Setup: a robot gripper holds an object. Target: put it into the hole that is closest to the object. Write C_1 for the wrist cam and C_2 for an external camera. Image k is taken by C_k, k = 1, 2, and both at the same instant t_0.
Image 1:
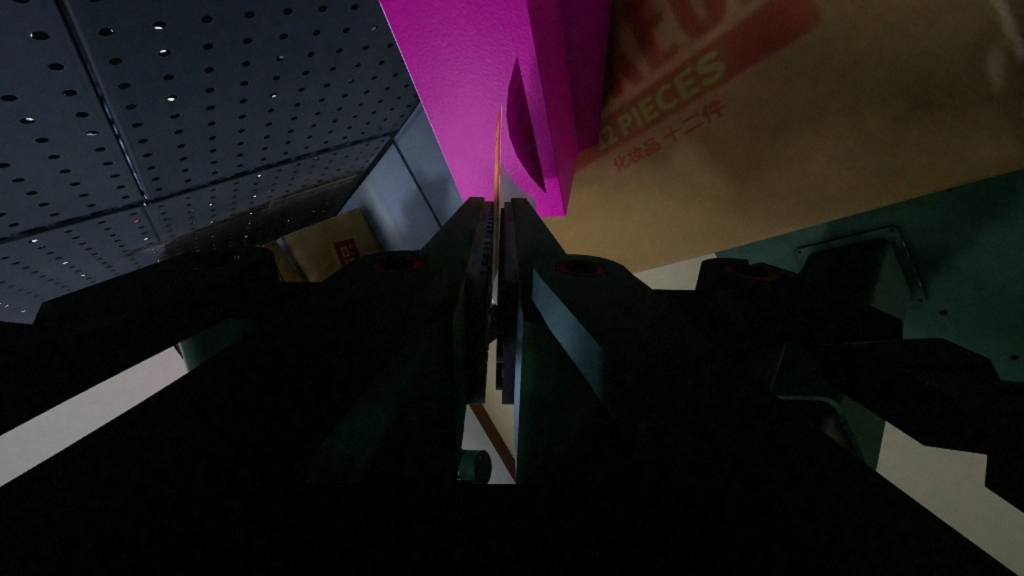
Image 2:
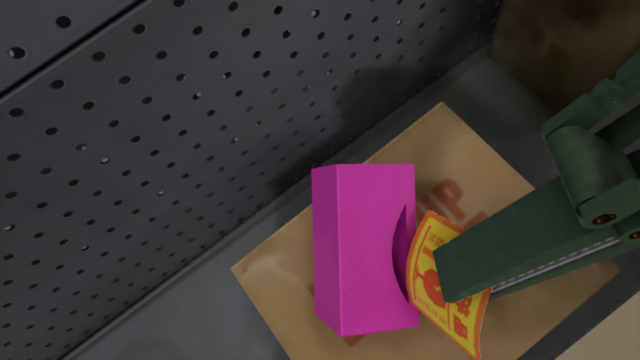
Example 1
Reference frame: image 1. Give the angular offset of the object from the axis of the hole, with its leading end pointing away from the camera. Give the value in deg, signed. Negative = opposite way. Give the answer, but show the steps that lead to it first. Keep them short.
Leading end at (511, 161)
10 mm back along its center line: (510, 186)
If it were straight, that would be at (504, 179)
The difference has a component of 5.0 px away from the camera
At about 2.33 px/mm, that's 5.0 / 2.33 = 2.1 mm
Its tail end leans asin(2.1 / 10) = 12° that way, so its leading end points towards the camera
Answer: -12

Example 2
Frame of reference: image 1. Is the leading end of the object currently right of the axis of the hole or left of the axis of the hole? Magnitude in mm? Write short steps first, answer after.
Leading end at (511, 161), hole at (521, 135)
Gap along the axis ≈ 15.7 mm
Pushed straight in, it lands at (520, 135)
Its miss has a component of 1.4 px left
Scale that way ≈ 2.74 px/mm
Offset = 1.4 / 2.74 = 0.5 mm
Answer: 0.5 mm left

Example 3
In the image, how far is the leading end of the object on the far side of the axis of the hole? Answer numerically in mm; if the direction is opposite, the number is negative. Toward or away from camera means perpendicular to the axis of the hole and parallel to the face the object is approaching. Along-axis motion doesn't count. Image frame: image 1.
0.0

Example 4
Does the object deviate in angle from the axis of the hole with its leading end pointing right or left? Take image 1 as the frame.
left

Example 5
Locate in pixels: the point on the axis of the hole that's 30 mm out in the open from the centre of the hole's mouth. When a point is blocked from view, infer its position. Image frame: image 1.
(503, 188)

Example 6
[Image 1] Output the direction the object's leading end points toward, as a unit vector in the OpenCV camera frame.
[0.01, -0.94, 0.34]

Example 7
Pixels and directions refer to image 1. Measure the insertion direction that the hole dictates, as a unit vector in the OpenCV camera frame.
[0.22, -0.79, 0.57]

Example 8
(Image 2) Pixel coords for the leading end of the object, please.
(413, 257)

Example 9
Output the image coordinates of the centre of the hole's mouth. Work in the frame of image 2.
(399, 254)

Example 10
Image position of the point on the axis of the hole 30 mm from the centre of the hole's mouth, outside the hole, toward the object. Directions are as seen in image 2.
(429, 262)

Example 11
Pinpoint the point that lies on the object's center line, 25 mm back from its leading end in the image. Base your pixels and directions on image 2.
(445, 281)

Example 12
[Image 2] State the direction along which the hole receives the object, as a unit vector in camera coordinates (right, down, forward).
[-0.30, 0.03, 0.95]

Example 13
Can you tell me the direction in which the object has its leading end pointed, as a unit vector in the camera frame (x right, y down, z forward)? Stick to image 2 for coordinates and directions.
[-0.41, -0.29, 0.87]

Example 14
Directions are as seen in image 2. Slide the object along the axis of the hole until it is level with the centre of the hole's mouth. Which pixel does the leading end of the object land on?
(398, 253)
